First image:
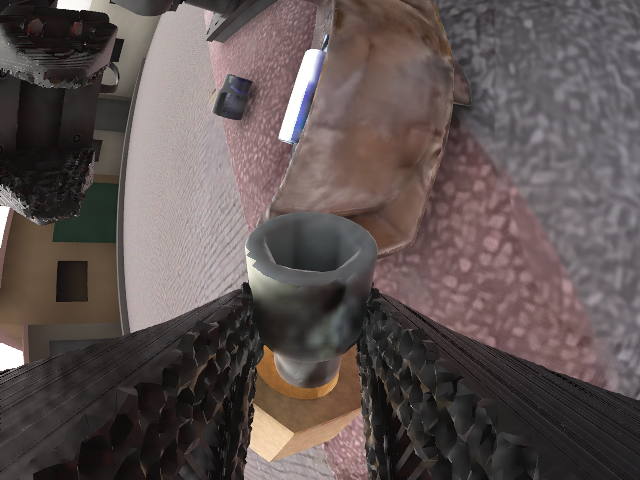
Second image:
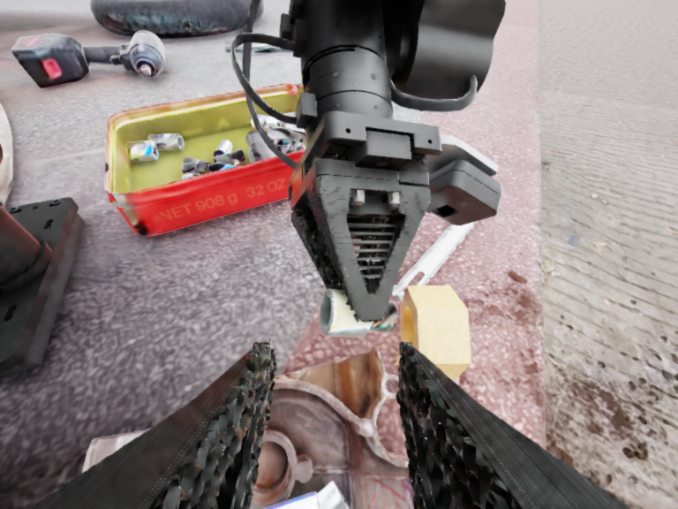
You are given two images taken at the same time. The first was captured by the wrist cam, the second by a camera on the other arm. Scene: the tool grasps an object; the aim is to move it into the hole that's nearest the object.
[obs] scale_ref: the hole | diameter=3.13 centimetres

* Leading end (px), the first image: [307, 361]
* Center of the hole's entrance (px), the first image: [297, 360]
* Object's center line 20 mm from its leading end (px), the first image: [309, 317]
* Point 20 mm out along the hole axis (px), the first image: [318, 321]
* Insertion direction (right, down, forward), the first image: [-0.37, 0.83, 0.41]
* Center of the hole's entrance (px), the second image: [408, 331]
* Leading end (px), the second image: [390, 317]
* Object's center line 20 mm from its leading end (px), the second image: [361, 314]
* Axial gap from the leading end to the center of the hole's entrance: 11.0 mm
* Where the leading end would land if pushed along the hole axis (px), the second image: [407, 317]
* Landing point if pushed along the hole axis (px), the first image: [295, 381]
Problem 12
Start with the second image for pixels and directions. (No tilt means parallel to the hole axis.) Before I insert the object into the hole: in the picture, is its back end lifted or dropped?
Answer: Lifted
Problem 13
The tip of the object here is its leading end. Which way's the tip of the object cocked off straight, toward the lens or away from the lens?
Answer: Away
